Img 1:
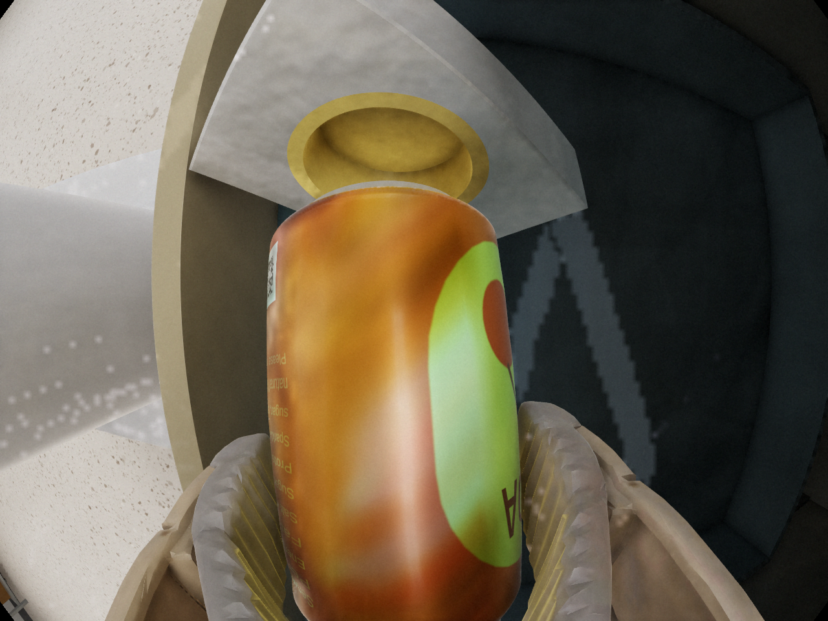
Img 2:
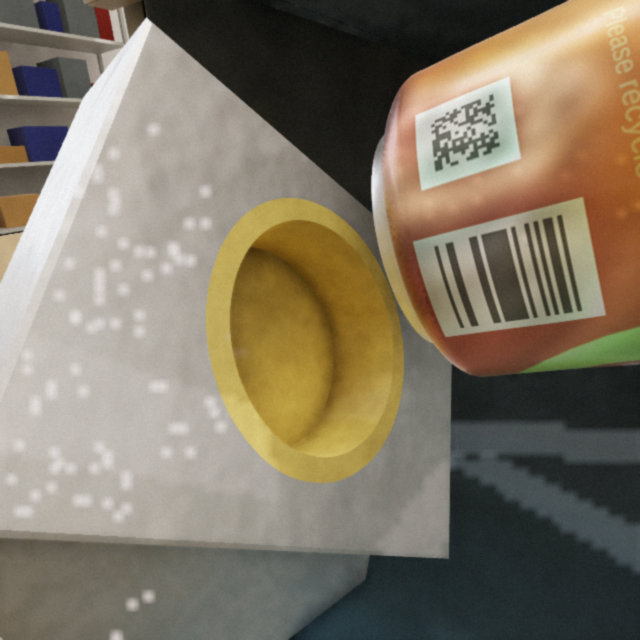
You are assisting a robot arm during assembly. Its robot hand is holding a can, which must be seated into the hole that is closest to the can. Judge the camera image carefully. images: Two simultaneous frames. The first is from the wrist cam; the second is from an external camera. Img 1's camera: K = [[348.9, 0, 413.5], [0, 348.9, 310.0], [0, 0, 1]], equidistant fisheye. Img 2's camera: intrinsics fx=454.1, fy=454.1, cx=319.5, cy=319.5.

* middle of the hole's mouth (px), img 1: (386, 170)
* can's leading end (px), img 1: (382, 223)
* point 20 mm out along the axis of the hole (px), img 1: (381, 212)
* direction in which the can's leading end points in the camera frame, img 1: [-0.07, -0.97, 0.21]
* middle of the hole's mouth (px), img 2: (326, 334)
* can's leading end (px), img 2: (419, 239)
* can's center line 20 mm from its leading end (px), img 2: (509, 215)
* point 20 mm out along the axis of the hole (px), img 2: (385, 322)
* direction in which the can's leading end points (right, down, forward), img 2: [-0.83, 0.15, 0.54]
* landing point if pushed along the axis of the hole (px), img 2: (311, 275)
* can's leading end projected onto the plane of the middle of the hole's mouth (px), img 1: (392, 141)
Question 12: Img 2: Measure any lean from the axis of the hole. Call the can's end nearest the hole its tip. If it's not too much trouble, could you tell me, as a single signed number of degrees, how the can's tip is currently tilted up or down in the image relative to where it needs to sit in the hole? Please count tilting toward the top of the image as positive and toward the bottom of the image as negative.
+3°
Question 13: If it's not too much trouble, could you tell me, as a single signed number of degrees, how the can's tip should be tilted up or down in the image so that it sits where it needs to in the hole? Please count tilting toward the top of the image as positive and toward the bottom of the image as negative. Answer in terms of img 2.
-3°
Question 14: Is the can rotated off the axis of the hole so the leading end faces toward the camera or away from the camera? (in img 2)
toward
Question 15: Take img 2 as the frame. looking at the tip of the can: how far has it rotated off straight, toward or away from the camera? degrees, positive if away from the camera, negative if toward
-8°
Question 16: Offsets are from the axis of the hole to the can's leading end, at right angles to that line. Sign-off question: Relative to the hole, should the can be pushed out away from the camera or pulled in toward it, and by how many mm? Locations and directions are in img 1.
Out away from the camera, 17 mm
